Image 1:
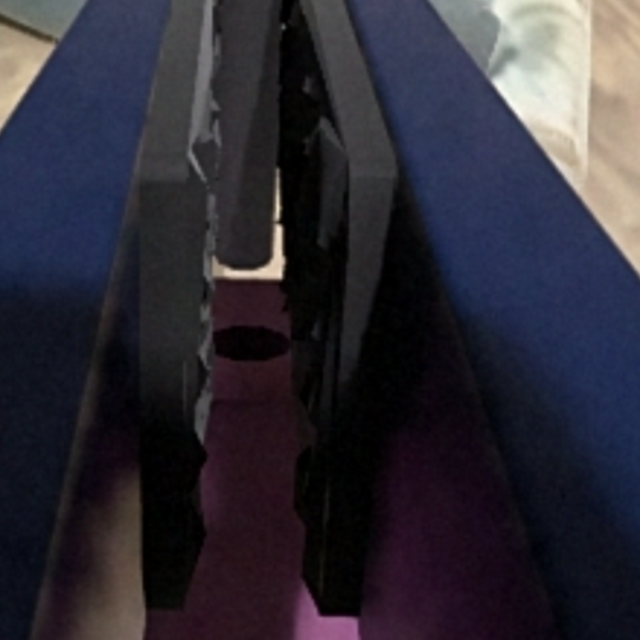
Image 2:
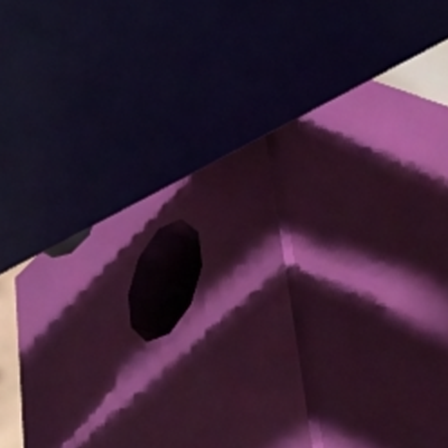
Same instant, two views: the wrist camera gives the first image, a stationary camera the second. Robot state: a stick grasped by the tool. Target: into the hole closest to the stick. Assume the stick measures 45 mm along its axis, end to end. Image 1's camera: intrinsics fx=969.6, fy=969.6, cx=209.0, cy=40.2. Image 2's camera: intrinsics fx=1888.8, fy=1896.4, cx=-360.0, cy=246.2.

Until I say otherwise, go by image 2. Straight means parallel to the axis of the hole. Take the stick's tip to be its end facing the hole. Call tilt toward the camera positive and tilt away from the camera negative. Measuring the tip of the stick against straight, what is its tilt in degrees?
-10°

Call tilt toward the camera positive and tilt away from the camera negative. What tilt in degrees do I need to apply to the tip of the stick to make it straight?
+10°

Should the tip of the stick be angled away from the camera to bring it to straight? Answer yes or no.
no

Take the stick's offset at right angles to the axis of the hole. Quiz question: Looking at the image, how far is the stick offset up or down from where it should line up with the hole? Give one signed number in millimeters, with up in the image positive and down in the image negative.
+2.2 mm

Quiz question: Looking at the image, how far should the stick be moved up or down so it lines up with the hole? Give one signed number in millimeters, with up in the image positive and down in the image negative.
-2.2 mm

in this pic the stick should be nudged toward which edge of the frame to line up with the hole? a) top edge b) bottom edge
b

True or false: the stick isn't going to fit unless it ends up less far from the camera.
False

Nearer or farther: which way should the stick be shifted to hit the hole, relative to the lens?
Farther

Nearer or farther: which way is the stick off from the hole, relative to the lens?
Nearer

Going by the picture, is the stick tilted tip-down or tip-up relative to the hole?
tip-down

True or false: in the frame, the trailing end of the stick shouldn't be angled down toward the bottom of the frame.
False

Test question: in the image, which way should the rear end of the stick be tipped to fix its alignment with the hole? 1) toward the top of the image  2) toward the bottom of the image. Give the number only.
2
